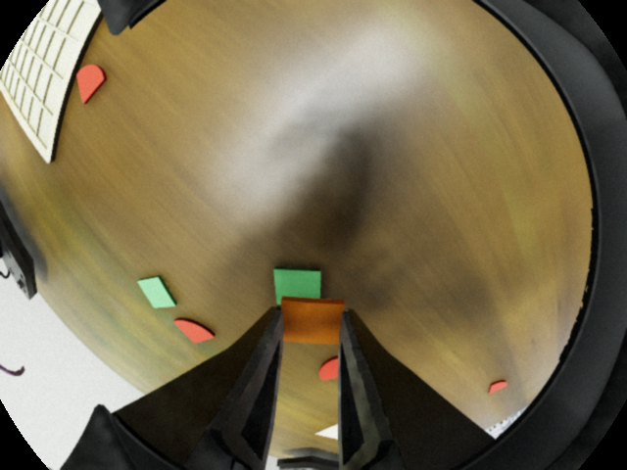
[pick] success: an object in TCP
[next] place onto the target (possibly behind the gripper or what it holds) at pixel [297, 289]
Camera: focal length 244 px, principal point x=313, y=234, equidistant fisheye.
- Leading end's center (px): x=312, y=319
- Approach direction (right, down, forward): [0.07, -0.42, 0.90]
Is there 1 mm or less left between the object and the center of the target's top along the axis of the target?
No
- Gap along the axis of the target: 30 mm
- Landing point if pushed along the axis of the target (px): x=316, y=278
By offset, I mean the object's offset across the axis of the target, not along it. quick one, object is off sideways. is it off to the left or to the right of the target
to the right
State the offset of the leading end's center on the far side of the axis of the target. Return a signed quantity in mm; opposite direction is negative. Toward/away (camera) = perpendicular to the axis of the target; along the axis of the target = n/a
-9
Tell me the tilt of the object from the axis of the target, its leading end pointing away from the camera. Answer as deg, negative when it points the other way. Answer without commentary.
-1
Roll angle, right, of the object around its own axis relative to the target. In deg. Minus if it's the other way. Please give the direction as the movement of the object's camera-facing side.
1
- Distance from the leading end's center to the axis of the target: 13 mm
